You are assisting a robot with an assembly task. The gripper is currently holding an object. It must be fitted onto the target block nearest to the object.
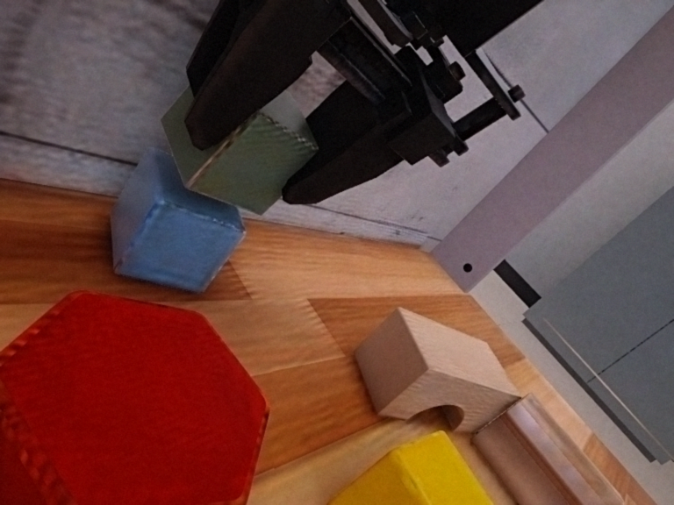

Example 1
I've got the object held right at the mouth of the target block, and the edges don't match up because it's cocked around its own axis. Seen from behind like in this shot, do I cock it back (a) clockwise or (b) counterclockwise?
a
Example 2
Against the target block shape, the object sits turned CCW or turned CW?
CCW
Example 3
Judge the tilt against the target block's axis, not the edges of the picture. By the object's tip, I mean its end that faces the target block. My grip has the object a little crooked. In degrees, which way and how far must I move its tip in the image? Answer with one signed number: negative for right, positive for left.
-8°
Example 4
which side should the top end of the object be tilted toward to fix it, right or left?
left
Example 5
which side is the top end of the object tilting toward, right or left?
right
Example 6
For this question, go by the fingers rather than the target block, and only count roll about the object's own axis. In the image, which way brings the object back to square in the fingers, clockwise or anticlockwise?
clockwise
